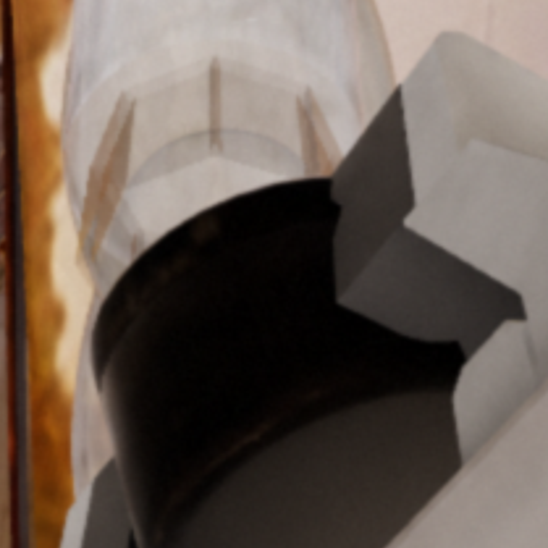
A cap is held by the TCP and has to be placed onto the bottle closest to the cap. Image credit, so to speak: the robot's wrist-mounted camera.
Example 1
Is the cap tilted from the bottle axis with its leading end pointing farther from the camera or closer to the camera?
closer

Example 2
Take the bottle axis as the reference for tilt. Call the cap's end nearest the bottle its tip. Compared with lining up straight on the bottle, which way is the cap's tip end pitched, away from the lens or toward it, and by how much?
Toward the lens, 12°

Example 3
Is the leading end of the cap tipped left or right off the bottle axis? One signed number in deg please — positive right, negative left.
-16

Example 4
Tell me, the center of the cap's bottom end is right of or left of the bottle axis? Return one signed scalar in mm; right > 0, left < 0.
4.1

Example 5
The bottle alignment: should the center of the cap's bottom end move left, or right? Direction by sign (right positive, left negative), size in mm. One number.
-4.1

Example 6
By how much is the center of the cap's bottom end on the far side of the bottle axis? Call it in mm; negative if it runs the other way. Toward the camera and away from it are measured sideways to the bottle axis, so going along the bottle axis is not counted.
-0.5
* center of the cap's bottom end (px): (269, 303)
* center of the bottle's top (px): (219, 257)
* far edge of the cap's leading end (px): (261, 407)
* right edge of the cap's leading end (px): (435, 254)
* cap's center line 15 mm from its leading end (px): (334, 466)
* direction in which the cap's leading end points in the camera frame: [-0.35, -0.59, 0.73]
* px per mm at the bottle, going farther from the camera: 8.9
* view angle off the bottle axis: 41°
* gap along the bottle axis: 6.5 mm
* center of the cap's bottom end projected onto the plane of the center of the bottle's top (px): (266, 251)
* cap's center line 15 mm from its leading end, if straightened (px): (278, 451)
